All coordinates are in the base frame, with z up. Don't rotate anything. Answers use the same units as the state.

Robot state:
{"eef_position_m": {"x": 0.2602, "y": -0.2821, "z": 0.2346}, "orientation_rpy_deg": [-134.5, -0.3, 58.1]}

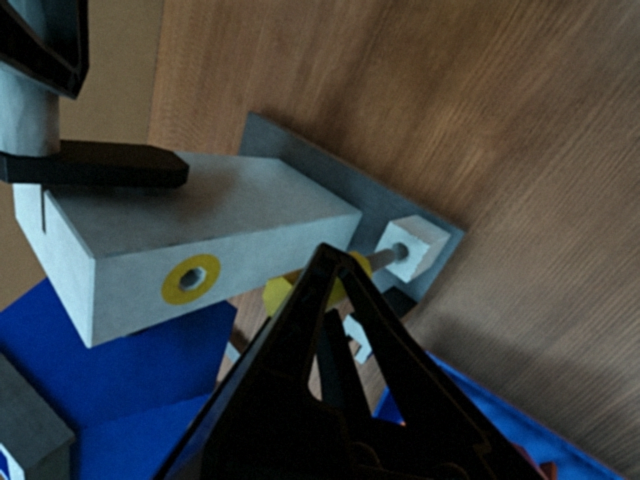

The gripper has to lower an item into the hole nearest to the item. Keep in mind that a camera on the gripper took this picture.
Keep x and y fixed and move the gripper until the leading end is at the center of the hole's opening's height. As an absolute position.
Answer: {"x": 0.2602, "y": -0.2821, "z": 0.2235}

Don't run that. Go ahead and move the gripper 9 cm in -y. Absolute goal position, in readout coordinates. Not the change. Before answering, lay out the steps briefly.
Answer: Now at {"x": 0.2602, "y": -0.2821, "z": 0.2346}
Move by {"x": 0.0000, "y": -0.0900, "z": 0.0000}
x: 0.2602 + 0.0000 = 0.2602
y: -0.2821 - 0.0900 = -0.3721
z: 0.2346 + 0.0000 = 0.2346
So: {"x": 0.2602, "y": -0.3721, "z": 0.2346}

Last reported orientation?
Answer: [-134.5, -0.3, 58.1]
